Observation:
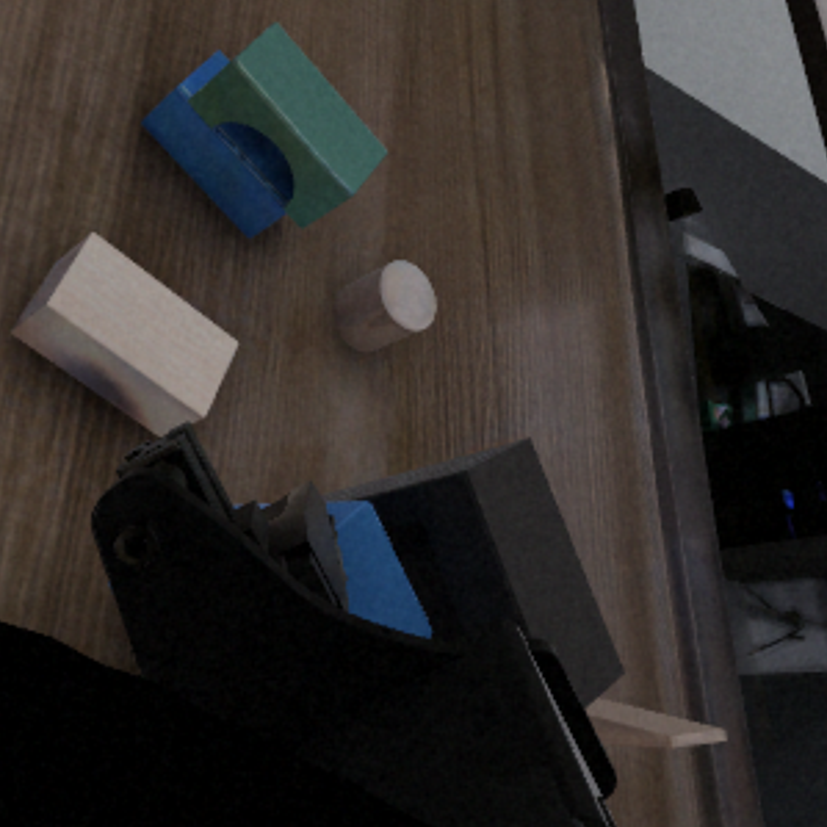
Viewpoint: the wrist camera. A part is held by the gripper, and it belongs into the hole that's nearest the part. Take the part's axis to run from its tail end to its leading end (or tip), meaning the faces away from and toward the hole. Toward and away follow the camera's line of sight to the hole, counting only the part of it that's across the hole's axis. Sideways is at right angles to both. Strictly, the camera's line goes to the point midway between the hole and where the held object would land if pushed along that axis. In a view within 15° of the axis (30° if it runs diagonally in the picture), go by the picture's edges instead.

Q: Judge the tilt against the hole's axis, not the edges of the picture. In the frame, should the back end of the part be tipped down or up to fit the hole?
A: up

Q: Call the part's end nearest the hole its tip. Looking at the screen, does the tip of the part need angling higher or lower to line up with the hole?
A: Lower

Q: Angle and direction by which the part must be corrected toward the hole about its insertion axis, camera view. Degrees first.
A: 7° counterclockwise

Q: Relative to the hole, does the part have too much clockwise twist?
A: Yes.

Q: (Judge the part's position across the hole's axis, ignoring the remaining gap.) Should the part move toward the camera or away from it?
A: away

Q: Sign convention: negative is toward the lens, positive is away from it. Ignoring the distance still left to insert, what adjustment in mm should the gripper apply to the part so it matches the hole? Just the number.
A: 9.9

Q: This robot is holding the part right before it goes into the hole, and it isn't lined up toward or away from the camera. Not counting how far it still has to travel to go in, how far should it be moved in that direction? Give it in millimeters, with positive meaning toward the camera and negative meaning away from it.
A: -9.9 mm

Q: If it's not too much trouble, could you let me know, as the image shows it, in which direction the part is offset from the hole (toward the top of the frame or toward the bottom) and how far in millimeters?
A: Toward the top of the frame, 13.7 mm

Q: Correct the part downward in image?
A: Yes

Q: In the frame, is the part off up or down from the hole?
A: up
